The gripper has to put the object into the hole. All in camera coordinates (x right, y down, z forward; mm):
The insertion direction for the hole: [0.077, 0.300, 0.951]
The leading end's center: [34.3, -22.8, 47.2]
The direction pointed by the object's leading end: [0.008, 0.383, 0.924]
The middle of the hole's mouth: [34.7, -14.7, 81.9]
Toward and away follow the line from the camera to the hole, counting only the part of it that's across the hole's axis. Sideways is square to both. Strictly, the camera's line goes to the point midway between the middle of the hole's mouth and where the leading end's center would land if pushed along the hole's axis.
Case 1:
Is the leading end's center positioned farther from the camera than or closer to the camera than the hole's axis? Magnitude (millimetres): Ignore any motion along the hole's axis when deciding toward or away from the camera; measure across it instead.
1 mm closer
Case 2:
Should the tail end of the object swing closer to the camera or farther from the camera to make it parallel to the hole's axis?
Closer
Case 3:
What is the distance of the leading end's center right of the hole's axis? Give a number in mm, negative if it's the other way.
4
